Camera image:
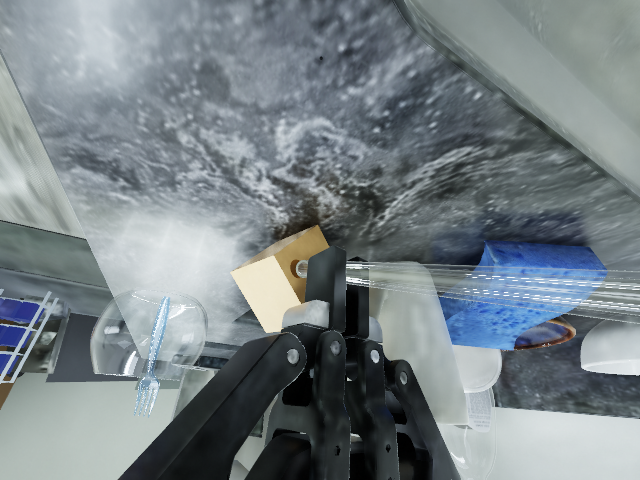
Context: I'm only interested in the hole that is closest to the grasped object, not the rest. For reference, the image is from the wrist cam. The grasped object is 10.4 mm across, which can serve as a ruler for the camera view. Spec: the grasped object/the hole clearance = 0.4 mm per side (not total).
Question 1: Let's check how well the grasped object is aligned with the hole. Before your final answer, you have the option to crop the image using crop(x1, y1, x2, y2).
crop(250, 230, 350, 330)
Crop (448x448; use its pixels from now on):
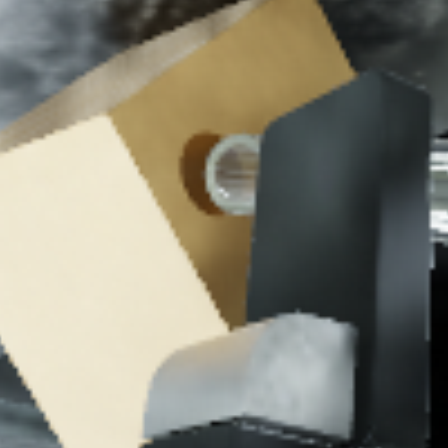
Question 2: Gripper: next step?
Tilt the grasped object's tail end 11.1° up in the image and 17.1° away from the camera, pivoting on its leading end. Shift the grasped object 0.9 mm up in the image and 2.5 mm towards the camera. Then guide it straight in.
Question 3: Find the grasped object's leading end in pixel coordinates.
(238, 173)
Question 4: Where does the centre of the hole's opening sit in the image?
(213, 174)
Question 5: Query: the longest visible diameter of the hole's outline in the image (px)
87 px
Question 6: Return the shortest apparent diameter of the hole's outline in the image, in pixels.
61 px
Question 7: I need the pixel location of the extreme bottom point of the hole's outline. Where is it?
(225, 215)
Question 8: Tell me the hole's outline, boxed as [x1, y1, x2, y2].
[180, 131, 244, 217]
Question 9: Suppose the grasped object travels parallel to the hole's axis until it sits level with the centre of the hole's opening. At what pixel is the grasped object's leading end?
(227, 176)
